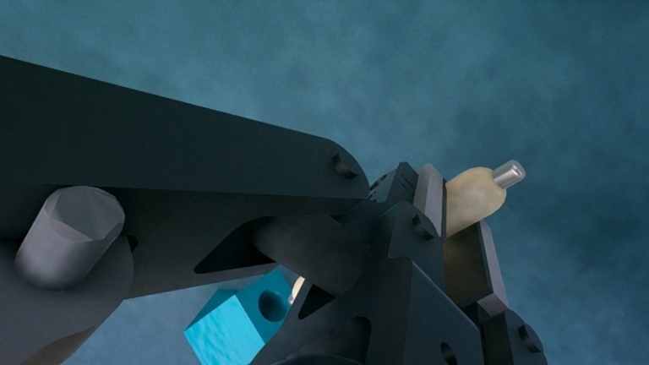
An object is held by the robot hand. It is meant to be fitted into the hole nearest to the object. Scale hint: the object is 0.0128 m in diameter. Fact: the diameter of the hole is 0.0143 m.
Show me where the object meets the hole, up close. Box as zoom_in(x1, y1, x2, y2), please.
zoom_in(230, 265, 330, 365)
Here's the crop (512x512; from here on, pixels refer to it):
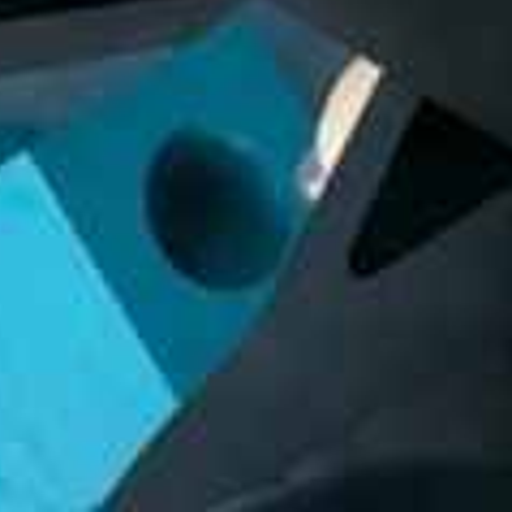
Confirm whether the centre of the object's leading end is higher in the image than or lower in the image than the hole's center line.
Lower
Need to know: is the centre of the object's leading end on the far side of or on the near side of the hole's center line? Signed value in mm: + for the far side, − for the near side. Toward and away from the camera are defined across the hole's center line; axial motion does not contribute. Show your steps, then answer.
Leading end at [310, 186], hole at [219, 204]
Gap along the axis ≈ 15.3 mm
Pushed straight in, it lands at [209, 246]
Its miss has a component of 28.4 px to the near side
Scale that way ≈ 10.11 px/mm
Offset = 28.4 / 10.11 = 2.8 mm
So: -2.8
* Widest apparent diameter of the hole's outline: 176 px
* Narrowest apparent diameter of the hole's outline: 142 px
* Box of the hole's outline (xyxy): [144, 120, 291, 292]
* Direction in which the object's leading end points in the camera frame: [-0.61, 0.52, 0.60]
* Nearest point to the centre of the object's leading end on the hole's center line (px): [319, 142]
